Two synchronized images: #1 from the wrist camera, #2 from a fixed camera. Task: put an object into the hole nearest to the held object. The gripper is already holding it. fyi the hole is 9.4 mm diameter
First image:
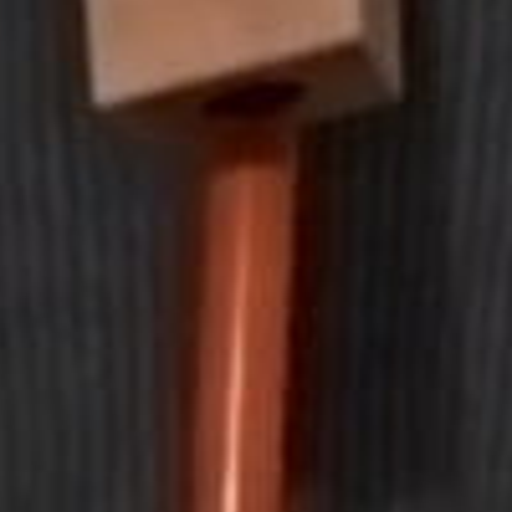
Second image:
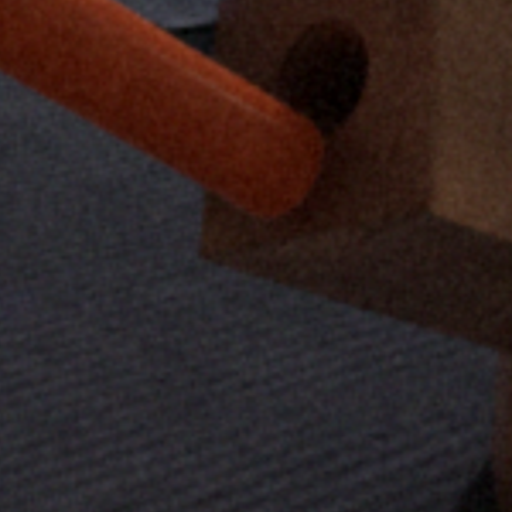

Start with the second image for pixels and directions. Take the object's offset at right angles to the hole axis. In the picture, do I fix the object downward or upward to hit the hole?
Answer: Fix it upward in the picture.

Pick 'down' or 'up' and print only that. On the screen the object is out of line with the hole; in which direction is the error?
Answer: down

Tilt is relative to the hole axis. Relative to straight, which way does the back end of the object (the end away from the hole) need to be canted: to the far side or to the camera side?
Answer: Camera side

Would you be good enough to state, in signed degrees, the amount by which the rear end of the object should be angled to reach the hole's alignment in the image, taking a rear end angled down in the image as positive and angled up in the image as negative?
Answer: +8°

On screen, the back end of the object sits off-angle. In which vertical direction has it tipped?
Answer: Up

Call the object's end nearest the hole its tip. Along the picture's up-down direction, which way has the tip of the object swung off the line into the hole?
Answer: Downward

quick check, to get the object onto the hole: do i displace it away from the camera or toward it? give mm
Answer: away from the camera, 1.4 mm

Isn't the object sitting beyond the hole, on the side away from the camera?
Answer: No

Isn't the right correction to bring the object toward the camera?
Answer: No
